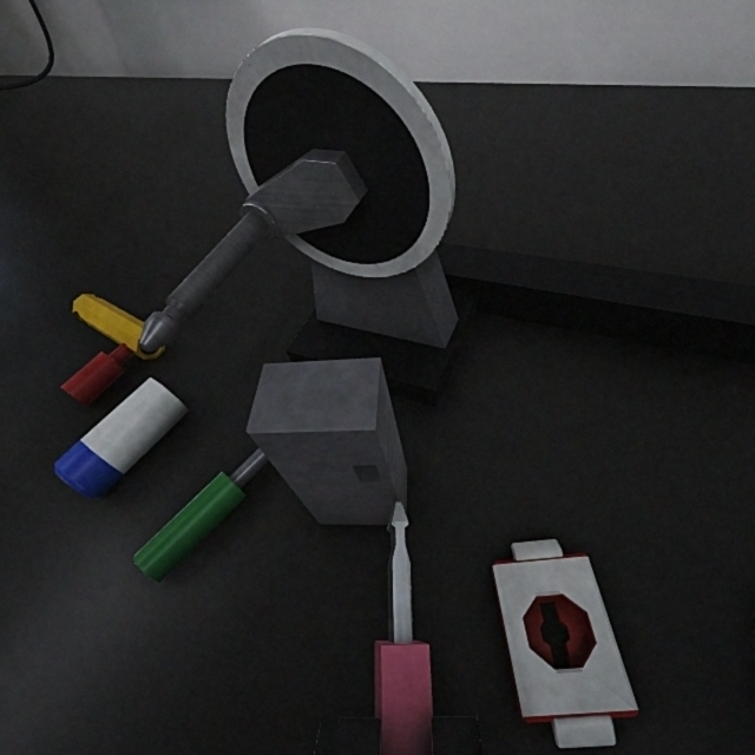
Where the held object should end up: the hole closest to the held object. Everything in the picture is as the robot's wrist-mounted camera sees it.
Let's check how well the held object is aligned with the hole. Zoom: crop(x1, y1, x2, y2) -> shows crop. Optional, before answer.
crop(280, 430, 520, 670)
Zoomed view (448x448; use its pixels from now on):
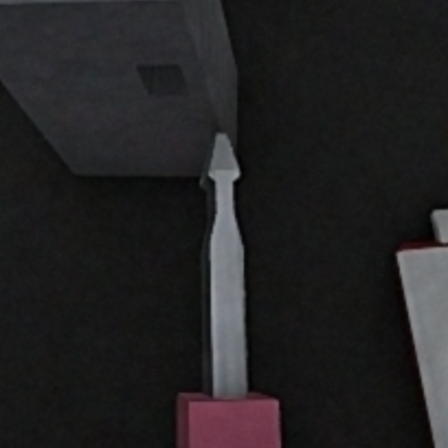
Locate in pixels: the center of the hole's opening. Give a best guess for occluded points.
[163, 81]
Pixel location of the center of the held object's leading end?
[218, 137]
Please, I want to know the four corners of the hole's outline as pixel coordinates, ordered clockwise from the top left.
[135, 65], [179, 64], [190, 95], [149, 96]
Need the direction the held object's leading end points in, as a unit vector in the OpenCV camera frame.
[0.00, -0.88, 0.47]
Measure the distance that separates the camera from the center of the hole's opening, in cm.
14.0 cm
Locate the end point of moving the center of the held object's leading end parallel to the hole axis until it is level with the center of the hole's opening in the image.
[220, 82]
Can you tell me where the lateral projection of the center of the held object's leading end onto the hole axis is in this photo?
[159, 135]
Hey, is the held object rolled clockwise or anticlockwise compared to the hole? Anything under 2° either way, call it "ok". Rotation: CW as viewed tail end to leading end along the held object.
clockwise
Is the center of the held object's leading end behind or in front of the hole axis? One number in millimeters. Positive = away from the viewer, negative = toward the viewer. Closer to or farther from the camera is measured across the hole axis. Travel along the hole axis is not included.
-0.8
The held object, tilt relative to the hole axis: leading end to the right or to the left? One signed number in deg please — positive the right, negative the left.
-4
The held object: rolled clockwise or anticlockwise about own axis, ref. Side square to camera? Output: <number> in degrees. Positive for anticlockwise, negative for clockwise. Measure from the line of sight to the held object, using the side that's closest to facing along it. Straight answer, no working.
-8
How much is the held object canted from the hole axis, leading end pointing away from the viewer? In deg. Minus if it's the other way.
-8
